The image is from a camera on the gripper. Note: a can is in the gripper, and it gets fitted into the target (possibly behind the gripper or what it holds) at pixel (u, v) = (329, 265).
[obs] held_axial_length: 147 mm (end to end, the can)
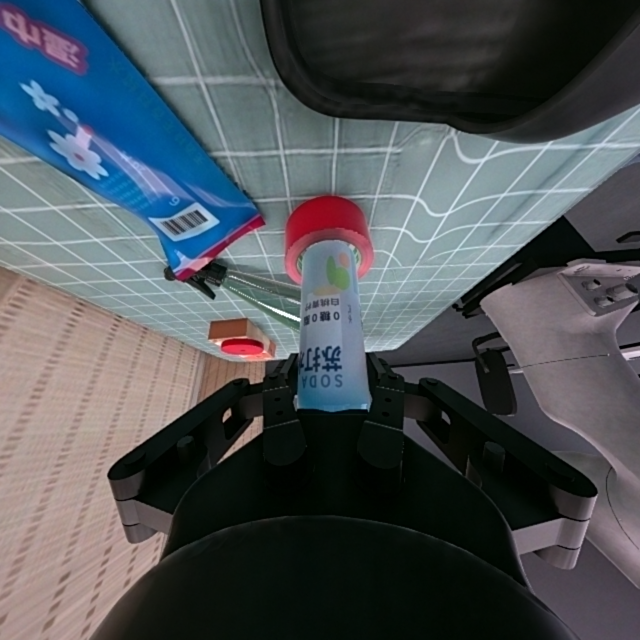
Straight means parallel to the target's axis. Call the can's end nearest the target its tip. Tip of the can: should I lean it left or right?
Left.
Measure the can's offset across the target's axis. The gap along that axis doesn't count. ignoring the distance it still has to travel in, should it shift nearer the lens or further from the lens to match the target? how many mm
further from the lens, 29 mm
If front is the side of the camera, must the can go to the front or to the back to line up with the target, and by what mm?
To the back, 29 mm.
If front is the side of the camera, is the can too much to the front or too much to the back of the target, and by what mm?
Too much to the front, 29 mm.
